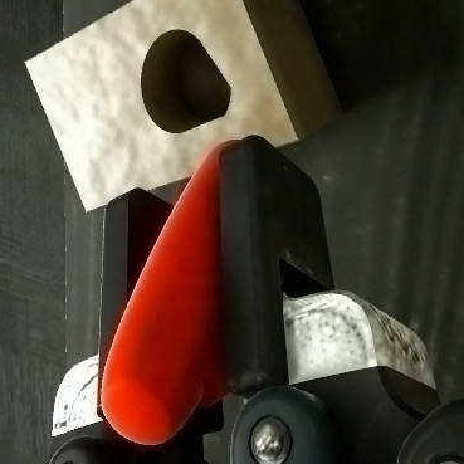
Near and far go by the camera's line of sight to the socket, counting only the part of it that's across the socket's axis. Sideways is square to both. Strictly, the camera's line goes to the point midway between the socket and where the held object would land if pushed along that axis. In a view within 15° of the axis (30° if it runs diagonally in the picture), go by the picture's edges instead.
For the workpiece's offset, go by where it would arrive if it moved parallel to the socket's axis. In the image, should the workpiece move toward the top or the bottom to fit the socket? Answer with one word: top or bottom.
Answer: top

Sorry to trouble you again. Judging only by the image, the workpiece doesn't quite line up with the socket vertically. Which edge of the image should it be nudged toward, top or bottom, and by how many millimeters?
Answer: Top, 24.7 mm

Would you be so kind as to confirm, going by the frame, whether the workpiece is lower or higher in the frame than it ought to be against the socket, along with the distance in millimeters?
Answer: Lower, 24.7 mm

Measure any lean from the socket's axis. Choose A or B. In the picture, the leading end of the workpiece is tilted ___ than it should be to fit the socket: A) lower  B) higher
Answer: B

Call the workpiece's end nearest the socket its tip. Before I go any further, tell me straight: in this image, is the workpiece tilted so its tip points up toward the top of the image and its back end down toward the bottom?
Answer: Yes

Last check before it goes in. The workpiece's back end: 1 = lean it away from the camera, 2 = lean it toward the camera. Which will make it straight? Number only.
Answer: 1

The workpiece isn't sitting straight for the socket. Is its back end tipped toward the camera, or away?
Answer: Toward

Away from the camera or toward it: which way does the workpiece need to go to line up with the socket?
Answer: away
